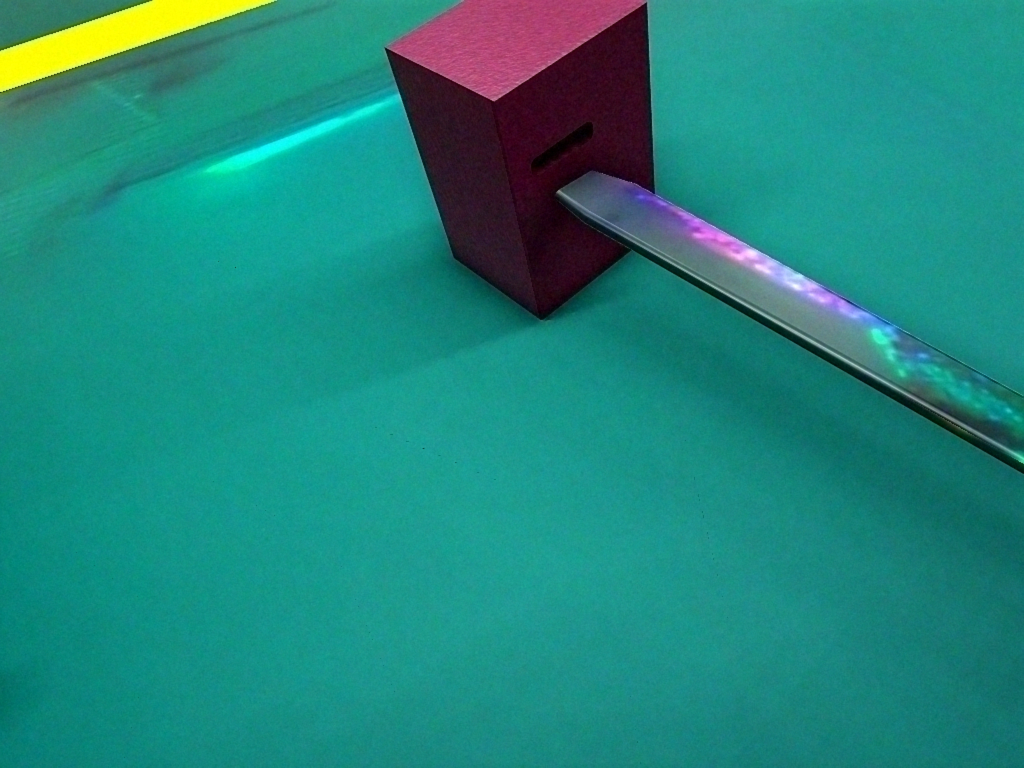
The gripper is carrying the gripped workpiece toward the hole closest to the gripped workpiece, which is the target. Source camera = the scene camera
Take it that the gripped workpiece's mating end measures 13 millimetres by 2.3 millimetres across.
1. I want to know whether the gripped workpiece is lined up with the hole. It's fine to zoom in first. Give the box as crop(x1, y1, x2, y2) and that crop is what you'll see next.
crop(450, 120, 810, 480)
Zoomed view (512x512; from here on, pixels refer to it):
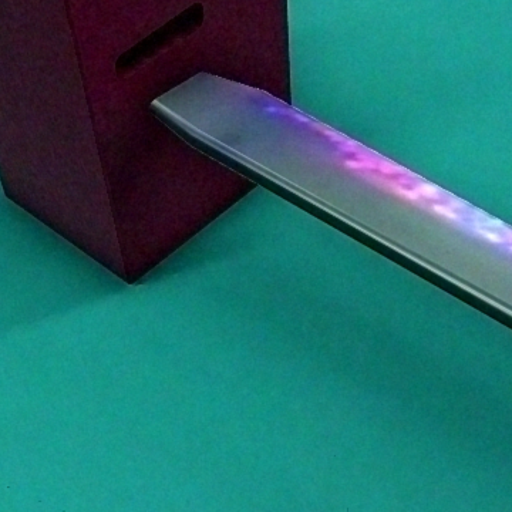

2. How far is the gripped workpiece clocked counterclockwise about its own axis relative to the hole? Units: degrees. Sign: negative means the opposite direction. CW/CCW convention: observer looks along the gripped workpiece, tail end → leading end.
-10

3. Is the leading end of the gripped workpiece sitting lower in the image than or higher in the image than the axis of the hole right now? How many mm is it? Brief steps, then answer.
Leading end at [177, 91], hole at [160, 41]
Gap along the axis ≈ 2.8 mm
Pushed straight in, it lands at [161, 83]
Its miss has a component of 36.1 px down in the image
Scale that way ≈ 8.65 px/mm
Offset = 36.1 / 8.65 = 4.2 mm
So: 4.2 mm lower

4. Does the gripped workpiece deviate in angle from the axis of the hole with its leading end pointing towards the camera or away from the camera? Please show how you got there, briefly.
Leading end at [177, 91]
30 mm back along its center line: [382, 205]
If it were straight, that would be at [374, 197]
The difference has a component of 12.5 px away from the camera
At about 4.25 px/mm, that's 12.5 / 4.25 = 2.9 mm
Its tail end leans asin(2.9 / 30) = 6° that way, so its leading end points towards the camera
So: towards

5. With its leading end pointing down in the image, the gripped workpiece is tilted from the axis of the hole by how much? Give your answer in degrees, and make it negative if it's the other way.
-1

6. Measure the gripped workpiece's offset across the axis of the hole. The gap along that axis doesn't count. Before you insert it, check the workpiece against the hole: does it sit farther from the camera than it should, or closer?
Farther
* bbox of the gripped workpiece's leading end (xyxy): [147, 70, 206, 113]
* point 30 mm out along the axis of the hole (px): [359, 142]
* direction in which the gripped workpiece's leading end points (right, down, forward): [-0.70, -0.54, 0.48]
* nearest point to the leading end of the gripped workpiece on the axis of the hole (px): [176, 49]
